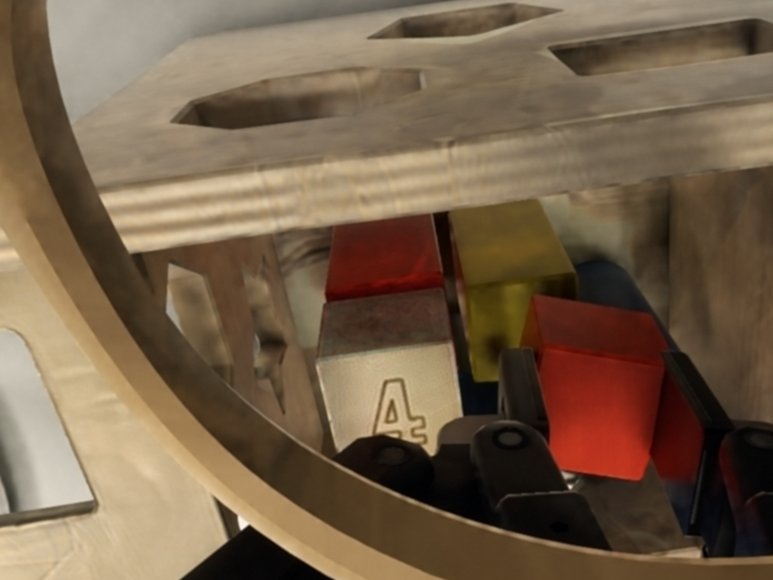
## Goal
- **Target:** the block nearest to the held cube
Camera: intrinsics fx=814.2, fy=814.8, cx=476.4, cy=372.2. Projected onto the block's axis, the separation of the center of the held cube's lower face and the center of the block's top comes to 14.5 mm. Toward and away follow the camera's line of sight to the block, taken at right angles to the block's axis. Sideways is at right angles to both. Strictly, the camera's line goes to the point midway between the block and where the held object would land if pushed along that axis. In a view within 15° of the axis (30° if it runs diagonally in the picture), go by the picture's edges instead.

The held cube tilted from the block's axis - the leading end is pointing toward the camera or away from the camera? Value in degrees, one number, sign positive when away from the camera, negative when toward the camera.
4

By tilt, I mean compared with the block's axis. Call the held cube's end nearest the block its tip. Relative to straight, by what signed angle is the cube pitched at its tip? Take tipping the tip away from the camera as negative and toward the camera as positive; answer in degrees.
-4°

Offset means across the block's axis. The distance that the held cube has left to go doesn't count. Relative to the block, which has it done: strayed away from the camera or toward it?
away

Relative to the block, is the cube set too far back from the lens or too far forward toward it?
Too far back from the lens, 3.7 mm.

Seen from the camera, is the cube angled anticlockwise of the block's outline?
No

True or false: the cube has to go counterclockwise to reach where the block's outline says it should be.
True.

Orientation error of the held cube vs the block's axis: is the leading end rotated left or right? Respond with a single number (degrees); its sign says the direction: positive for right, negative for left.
4

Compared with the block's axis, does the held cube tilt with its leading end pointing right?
yes

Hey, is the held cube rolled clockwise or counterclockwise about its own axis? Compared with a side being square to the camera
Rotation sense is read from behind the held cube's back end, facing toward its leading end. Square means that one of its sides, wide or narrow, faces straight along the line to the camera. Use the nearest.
clockwise

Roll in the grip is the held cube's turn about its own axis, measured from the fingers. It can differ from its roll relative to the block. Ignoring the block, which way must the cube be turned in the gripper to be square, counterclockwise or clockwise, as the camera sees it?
It must be turned counterclockwise in the gripper.

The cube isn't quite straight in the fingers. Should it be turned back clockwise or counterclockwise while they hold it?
It should be turned back counterclockwise, 9 degrees.

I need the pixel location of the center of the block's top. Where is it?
(525, 331)

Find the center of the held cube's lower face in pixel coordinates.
(577, 358)

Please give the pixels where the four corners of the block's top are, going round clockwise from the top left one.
(463, 286), (579, 272), (582, 372), (474, 386)

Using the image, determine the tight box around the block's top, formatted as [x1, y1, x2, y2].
[463, 272, 582, 386]

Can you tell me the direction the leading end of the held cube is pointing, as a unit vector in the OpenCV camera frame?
[-0.02, -0.46, 0.89]

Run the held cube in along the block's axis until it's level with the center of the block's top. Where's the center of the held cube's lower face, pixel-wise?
(565, 329)
